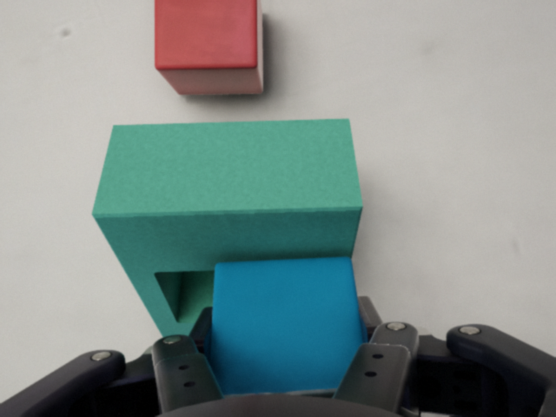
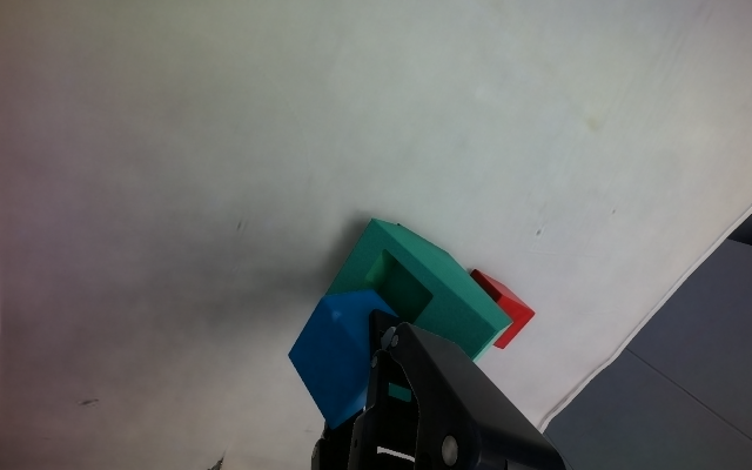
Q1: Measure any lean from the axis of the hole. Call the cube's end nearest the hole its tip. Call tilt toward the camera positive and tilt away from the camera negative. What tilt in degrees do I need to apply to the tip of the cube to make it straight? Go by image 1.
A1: +3.6°
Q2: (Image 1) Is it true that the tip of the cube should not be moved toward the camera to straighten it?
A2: No
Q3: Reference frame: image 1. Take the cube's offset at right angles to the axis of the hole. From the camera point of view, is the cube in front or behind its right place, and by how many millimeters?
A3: In front, 15.3 mm
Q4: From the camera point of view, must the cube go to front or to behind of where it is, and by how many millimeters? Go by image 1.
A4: To behind, 15.3 mm
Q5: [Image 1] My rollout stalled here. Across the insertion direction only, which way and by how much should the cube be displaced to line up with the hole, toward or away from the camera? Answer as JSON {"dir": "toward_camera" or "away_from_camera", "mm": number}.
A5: {"dir": "away_from_camera", "mm": 15.3}
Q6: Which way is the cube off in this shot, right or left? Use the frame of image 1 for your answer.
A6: It's off to the right.
